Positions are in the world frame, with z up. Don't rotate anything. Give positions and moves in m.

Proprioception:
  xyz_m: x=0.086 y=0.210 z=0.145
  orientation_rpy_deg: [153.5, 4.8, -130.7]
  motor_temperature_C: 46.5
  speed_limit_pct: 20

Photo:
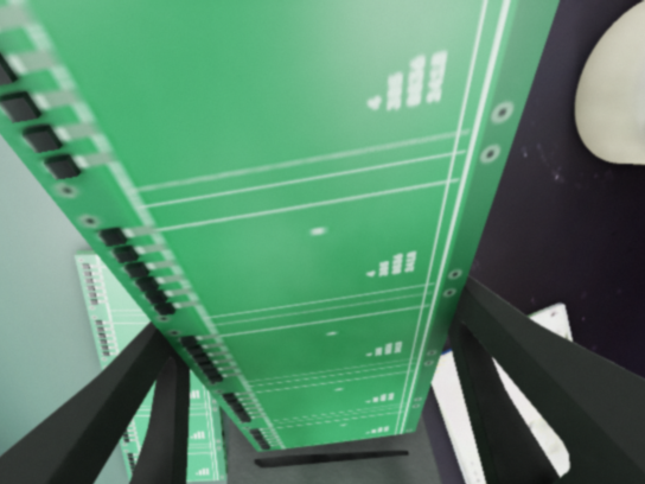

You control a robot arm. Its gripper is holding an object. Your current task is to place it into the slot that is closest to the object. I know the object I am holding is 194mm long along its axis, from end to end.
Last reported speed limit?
20%
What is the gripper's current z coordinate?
0.145 m
